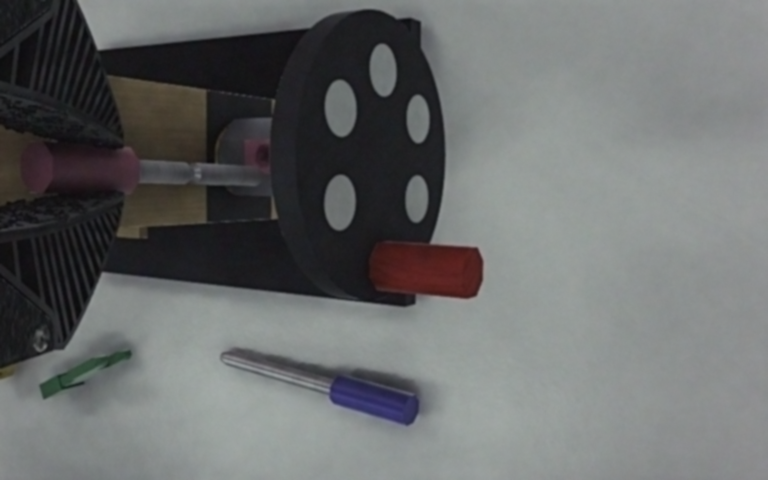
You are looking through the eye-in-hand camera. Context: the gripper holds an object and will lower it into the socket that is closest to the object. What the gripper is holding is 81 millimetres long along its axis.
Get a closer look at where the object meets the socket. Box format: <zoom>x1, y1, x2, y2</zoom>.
<zoom>190, 120, 300, 230</zoom>
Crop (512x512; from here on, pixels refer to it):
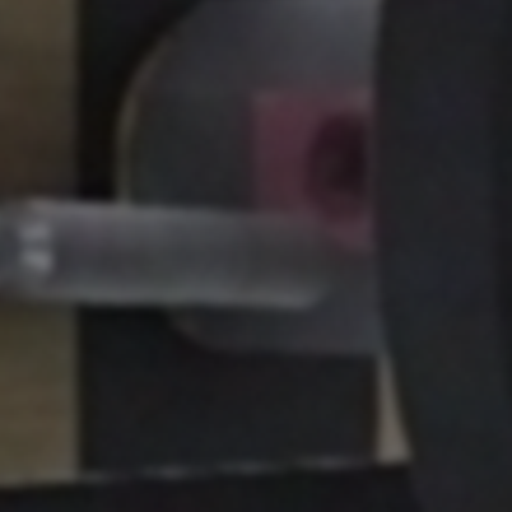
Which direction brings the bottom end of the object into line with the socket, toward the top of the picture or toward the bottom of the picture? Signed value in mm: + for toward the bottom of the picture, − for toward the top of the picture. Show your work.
Leading end at (335, 262), socket at (343, 170)
Gap along the axis ≈ 3.0 mm
Pushed straight in, it lands at (363, 262)
Its miss has a component of 91.9 px toward the bottom of the picture
Scale that way ≈ 14.45 px/mm
Offset = 91.9 / 14.45 = 6.4 mm
=> -6.4
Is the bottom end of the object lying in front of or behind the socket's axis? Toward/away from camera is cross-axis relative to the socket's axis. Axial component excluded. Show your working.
Leading end at (335, 262), socket at (343, 170)
Gap along the axis ≈ 3.0 mm
Pushed straight in, it lands at (363, 262)
Its miss has a component of 20.6 px toward the viewer
Scale that way ≈ 11.18 px/mm
Offset = 20.6 / 11.18 = 1.8 mm
=> in front
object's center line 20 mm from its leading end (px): (133, 254)
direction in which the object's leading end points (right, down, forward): [0.51, -0.04, 0.86]
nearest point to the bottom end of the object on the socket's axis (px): (316, 169)
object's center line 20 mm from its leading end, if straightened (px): (131, 259)
